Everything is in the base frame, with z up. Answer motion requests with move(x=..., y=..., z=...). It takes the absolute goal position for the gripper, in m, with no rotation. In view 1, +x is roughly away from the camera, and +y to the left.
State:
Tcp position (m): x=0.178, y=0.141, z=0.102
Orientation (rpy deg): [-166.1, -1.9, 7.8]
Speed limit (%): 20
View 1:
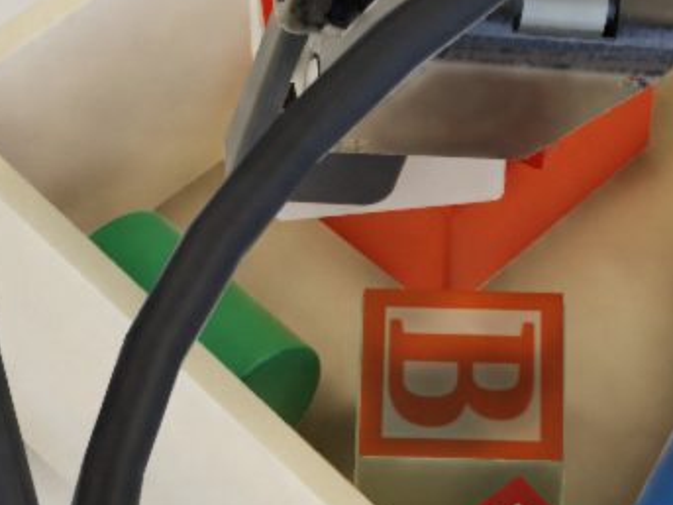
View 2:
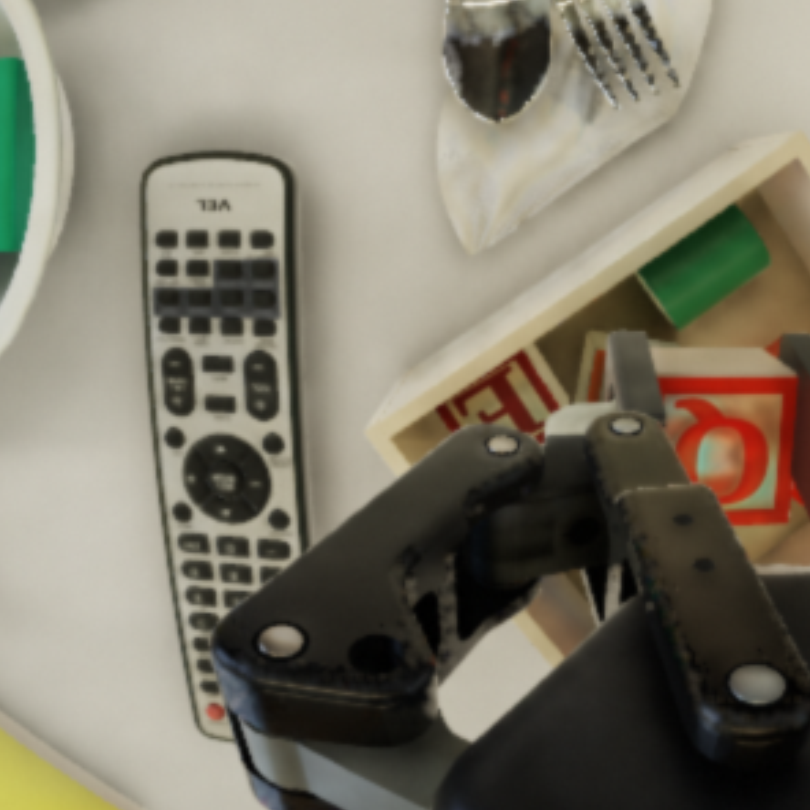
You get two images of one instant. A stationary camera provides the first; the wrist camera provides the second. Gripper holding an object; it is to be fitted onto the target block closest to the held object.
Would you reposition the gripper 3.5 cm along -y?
move(x=0.178, y=0.106, z=0.102)

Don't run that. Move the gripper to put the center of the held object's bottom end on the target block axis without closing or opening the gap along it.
move(x=0.175, y=0.128, z=0.102)
